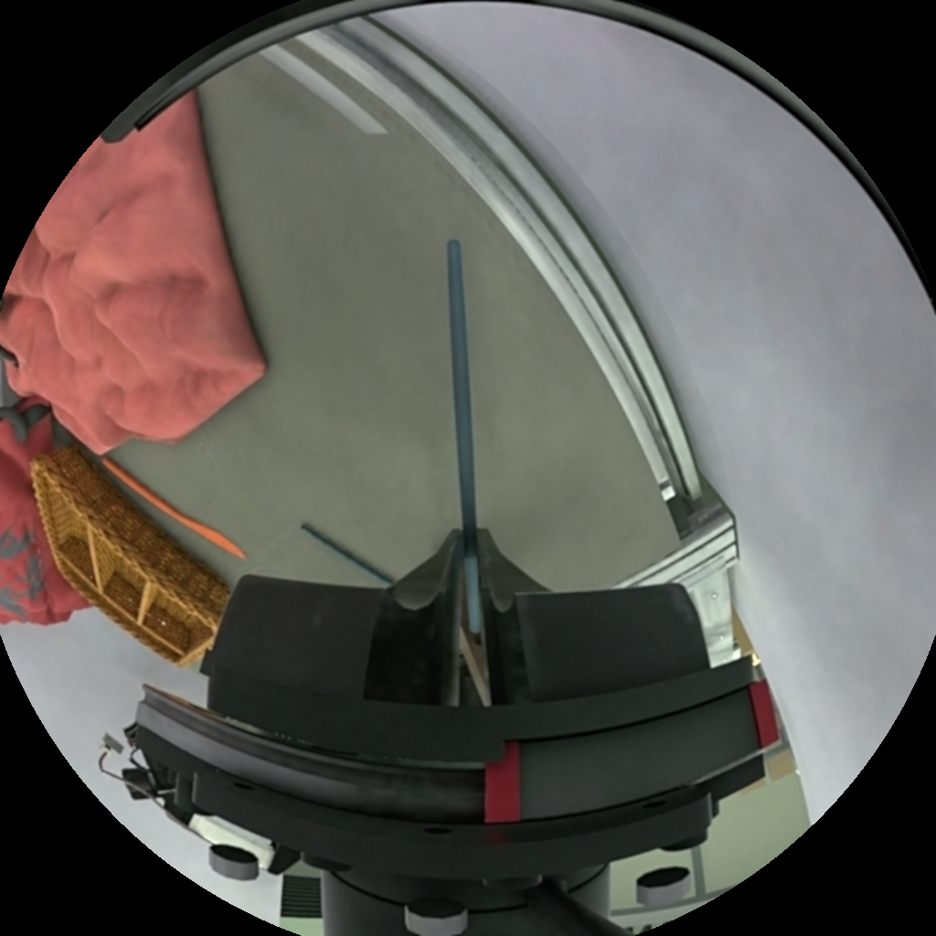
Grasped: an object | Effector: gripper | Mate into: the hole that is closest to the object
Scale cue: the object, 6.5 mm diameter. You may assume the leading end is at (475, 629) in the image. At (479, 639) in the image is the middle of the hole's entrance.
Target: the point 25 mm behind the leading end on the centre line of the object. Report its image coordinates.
(474, 608)

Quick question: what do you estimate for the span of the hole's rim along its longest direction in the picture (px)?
14 px

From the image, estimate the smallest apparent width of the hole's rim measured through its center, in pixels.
12 px

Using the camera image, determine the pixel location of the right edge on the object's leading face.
(481, 628)

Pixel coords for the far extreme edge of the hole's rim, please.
(479, 633)

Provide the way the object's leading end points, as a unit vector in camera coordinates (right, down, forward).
[0.04, 0.82, 0.58]

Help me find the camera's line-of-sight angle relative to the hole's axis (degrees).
26 degrees

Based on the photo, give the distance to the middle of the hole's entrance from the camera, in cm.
21.5 cm

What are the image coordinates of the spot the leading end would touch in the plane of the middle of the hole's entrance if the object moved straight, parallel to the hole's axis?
(475, 631)

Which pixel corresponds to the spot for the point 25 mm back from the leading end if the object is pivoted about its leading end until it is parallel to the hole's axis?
(474, 608)

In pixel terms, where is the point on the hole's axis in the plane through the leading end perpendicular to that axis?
(479, 637)

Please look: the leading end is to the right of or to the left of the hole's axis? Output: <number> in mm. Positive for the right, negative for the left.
-2

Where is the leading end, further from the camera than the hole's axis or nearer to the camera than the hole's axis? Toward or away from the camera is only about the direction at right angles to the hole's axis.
further

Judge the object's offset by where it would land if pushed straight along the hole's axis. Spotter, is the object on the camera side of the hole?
No
